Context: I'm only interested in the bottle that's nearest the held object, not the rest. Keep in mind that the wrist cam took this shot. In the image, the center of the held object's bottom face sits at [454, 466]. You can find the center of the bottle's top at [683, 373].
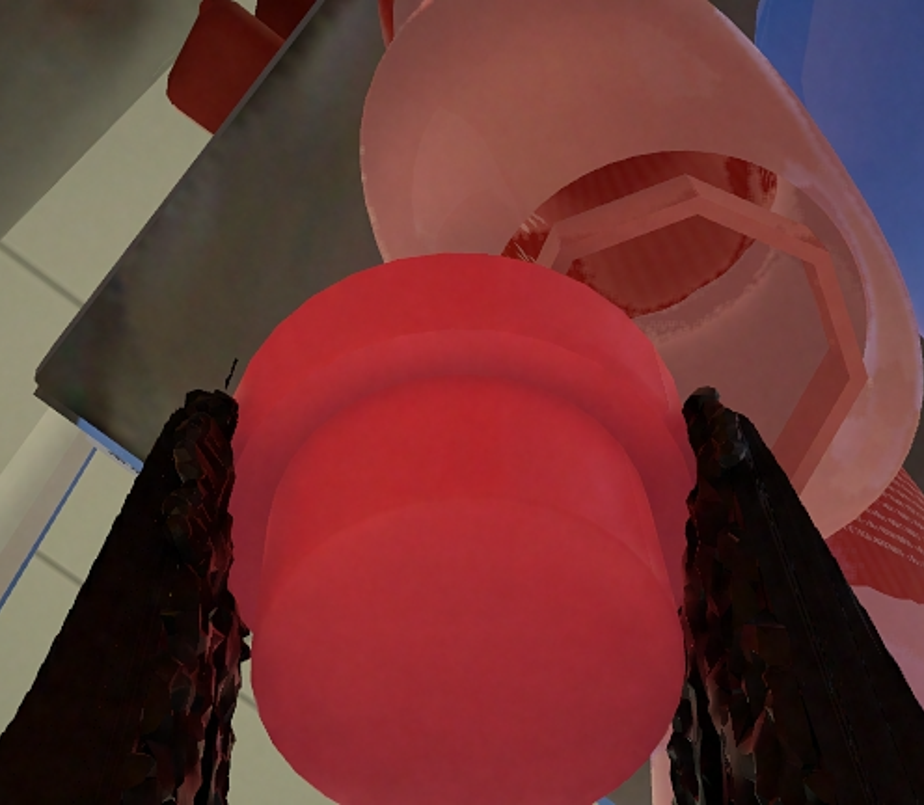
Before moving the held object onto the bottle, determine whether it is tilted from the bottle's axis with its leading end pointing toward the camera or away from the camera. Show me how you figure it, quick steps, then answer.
If it were straight, the held object would be seen about 24° from end-on
It's seen about 31° from end-on
Its rear end leans 31 - 24 = 7° away from the camera, so its leading end points toward the camera
Answer: toward
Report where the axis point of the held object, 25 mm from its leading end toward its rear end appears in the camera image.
[466, 665]
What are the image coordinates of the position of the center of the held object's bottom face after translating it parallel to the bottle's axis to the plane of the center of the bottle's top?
[453, 407]
